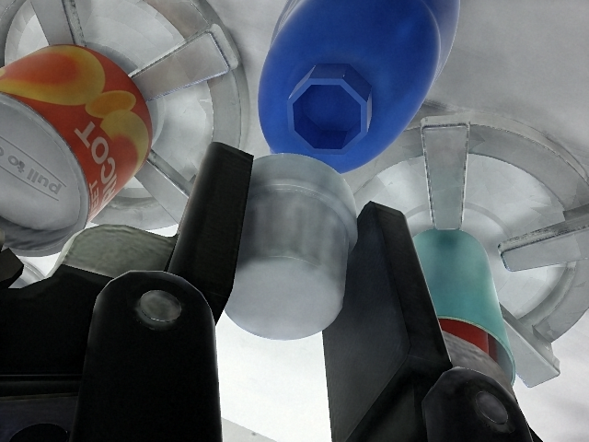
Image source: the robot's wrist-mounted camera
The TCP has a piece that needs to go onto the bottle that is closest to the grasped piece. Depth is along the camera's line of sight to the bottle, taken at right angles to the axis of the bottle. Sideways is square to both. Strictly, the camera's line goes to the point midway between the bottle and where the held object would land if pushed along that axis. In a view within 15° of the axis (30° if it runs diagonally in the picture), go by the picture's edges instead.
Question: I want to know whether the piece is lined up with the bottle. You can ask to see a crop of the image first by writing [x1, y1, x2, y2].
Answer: [150, 40, 490, 380]
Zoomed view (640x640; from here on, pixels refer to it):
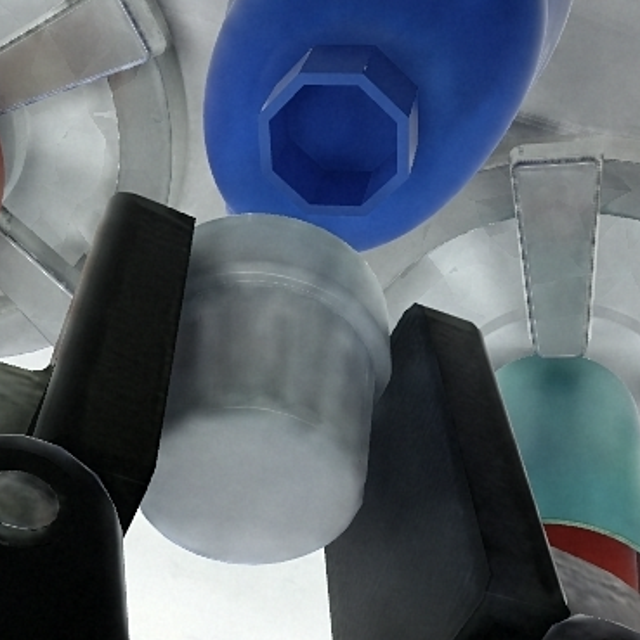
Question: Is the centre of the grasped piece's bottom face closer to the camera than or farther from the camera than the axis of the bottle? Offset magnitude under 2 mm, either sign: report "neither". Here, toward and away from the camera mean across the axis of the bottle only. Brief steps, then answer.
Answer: Leading end at [259, 319], bottle at [332, 146]
Gap along the axis ≈ 35.7 mm
Pushed straight on, it lands at [322, 176]
Its miss has a component of 31.3 px farther from the camera
Scale that way ≈ 7.58 px/mm
Offset = 31.3 / 7.58 = 4.1 mm
So: Farther
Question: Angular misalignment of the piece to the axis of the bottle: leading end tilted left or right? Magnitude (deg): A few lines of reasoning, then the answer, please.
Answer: Leading end at [259, 319]
20 mm back along its center line: [249, 462]
If it were straight, that would be at [207, 438]
The difference has a component of 48.3 px right
At about 12.08 px/mm, that's 48.3 / 12.08 = 4.0 mm
Its rear end leans asin(4.0 / 20) = 12° that way, so its leading end points left
So: 12 degrees left
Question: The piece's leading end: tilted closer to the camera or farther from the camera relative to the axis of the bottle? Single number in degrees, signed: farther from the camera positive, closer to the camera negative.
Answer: -3
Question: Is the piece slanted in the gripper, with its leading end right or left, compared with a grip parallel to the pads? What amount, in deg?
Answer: 1 degree right
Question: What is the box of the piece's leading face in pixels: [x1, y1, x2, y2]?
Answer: [133, 210, 387, 414]
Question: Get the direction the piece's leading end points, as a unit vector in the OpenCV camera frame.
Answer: [0.04, -0.61, 0.79]
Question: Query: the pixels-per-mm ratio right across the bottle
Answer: 8.3
